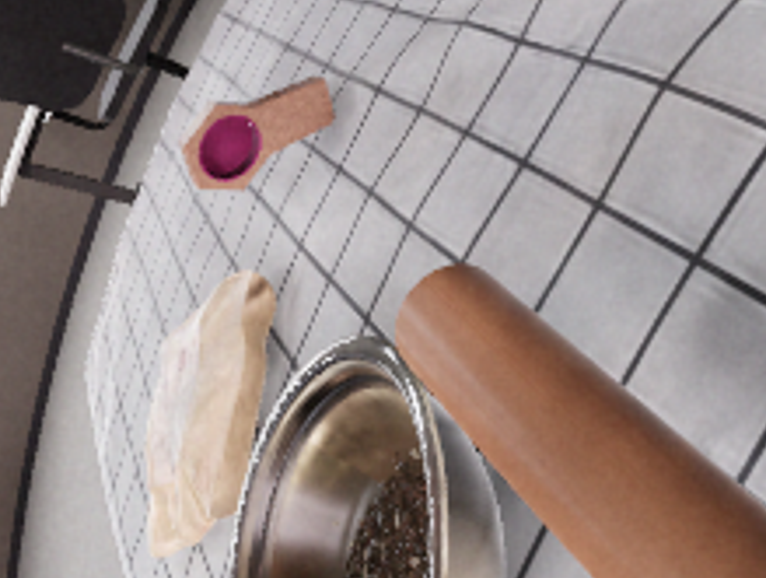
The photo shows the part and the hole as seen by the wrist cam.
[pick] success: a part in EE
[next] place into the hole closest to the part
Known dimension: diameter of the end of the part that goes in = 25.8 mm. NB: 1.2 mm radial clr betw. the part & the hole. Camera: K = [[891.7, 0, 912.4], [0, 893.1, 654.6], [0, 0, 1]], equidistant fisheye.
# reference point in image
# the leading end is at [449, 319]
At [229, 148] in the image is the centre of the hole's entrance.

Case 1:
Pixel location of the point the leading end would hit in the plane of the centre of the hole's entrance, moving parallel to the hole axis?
[217, 142]

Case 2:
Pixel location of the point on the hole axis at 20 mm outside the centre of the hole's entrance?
[238, 154]

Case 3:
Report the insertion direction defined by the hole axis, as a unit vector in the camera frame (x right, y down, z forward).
[-0.75, -0.56, 0.35]

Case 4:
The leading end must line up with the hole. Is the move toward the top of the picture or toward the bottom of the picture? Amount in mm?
6 mm down

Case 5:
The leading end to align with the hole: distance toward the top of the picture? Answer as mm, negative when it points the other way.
-6

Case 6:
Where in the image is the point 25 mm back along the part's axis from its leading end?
[495, 366]

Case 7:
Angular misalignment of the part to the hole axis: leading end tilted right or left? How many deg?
3.9° right

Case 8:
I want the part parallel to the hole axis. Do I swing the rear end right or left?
right

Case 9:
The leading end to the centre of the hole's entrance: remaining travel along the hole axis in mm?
Hard to tell at this size: roughly 250 to 295 mm. A closer look would help.

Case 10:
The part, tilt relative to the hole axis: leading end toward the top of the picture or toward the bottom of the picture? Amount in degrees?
1.1° up
